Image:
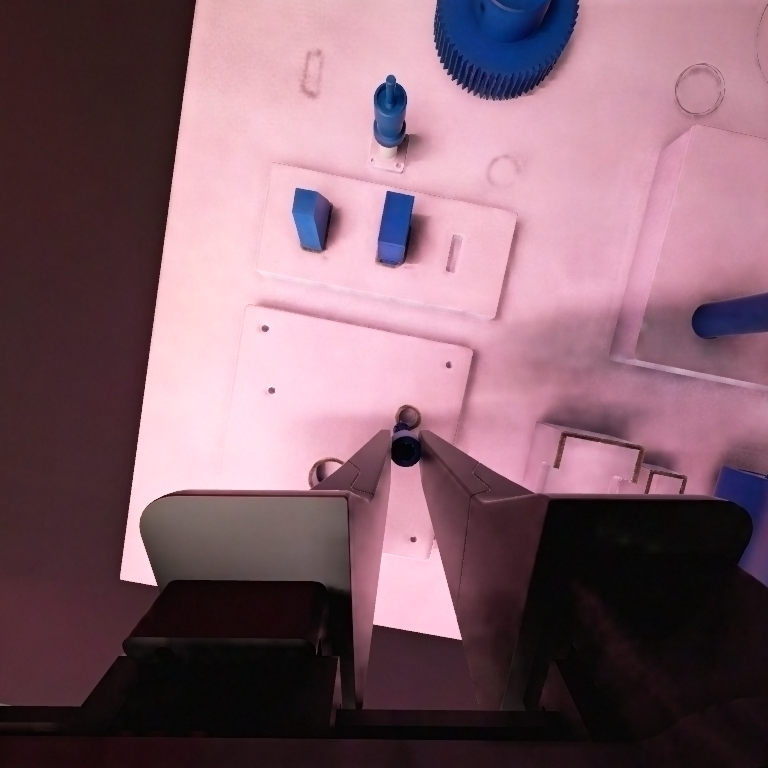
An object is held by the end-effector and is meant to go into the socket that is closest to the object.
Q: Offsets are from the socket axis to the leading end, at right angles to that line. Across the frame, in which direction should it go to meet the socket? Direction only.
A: right
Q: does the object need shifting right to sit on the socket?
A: yes
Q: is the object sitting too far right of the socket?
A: no
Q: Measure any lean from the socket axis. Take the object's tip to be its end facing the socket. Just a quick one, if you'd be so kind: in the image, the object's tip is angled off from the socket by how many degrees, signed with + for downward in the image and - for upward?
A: -3°
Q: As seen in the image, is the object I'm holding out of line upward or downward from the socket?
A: downward
